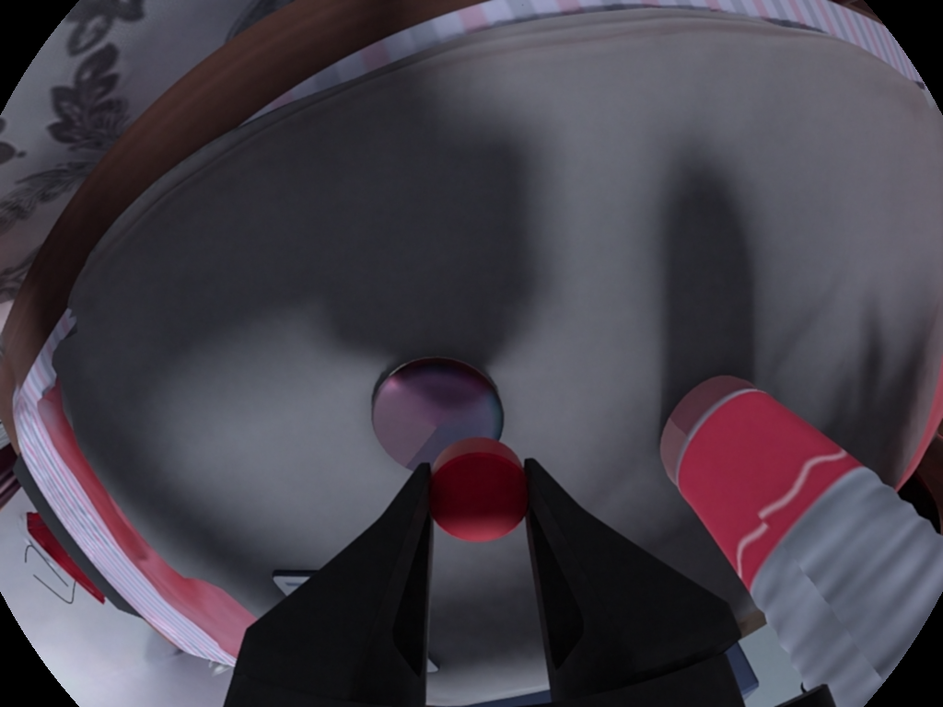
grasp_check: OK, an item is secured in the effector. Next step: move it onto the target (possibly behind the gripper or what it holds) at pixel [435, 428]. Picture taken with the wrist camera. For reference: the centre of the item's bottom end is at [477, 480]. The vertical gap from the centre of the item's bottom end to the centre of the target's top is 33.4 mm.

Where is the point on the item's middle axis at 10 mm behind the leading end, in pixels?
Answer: [478, 494]

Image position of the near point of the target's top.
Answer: [436, 368]

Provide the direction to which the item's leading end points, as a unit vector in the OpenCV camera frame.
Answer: [-0.01, -0.10, 1.00]

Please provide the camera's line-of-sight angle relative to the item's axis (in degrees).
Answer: 26°

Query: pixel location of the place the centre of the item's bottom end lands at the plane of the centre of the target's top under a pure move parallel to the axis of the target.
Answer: [475, 428]

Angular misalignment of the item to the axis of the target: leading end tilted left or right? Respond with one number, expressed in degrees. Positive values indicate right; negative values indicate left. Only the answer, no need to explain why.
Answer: 1

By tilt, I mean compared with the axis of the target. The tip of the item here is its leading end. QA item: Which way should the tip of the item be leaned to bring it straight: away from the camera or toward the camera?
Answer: The tip should be leaned 13° toward the camera.

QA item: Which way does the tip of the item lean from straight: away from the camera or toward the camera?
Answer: The tip leans 13° away from the camera.

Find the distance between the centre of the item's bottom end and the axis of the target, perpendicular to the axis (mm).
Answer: 15.7 mm
